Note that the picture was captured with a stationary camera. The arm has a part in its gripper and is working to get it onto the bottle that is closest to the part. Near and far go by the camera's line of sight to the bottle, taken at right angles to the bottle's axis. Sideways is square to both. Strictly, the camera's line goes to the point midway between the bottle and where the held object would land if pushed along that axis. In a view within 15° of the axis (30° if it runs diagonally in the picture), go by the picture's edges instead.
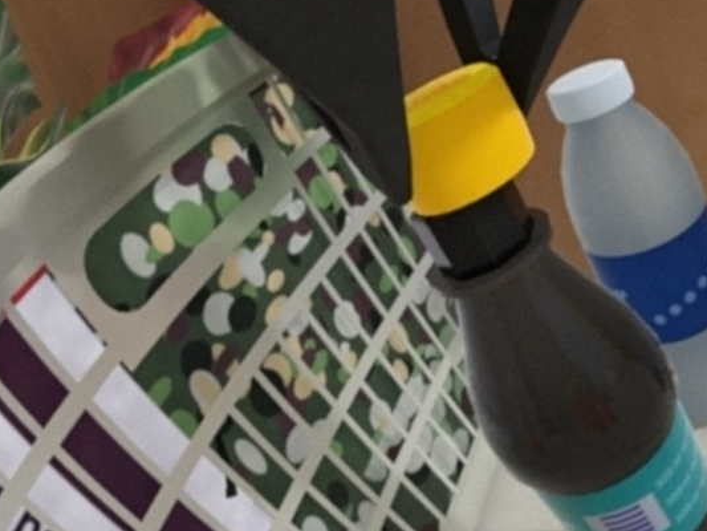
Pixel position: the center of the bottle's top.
(456, 191)

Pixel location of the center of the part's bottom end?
(472, 174)

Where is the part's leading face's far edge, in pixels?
(462, 157)

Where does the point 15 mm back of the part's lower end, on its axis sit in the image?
(439, 111)

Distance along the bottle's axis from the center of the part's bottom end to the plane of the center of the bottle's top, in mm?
2.5 mm

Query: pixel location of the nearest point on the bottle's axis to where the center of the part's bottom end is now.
(451, 181)

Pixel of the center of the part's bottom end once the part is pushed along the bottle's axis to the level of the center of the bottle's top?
(478, 184)

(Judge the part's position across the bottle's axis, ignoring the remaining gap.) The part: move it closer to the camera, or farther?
Farther
